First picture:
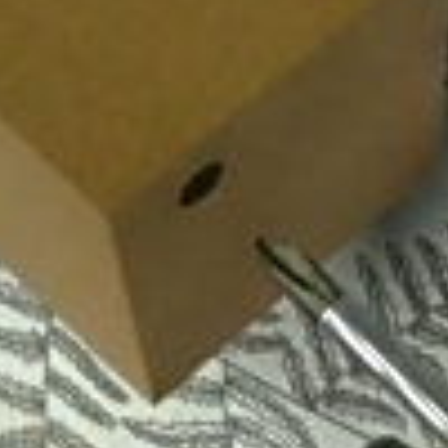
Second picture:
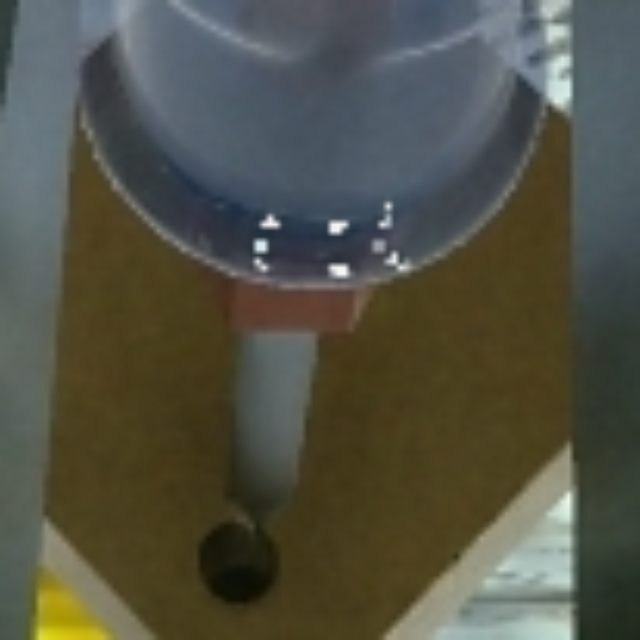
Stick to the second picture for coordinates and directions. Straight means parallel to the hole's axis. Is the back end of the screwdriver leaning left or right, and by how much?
Right, 2°
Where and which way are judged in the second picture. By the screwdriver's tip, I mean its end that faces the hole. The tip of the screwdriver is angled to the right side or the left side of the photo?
It is angled to the left side.
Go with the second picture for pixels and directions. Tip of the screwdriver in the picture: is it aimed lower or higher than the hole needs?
lower
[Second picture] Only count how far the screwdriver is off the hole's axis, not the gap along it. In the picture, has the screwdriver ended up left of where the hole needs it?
No
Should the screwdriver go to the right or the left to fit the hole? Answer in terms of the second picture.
It should go to the left.
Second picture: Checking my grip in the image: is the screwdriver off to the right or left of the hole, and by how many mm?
Right, 1.4 mm
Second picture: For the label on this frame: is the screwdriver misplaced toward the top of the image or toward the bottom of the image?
Top
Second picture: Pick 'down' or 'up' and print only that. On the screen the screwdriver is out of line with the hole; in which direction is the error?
up
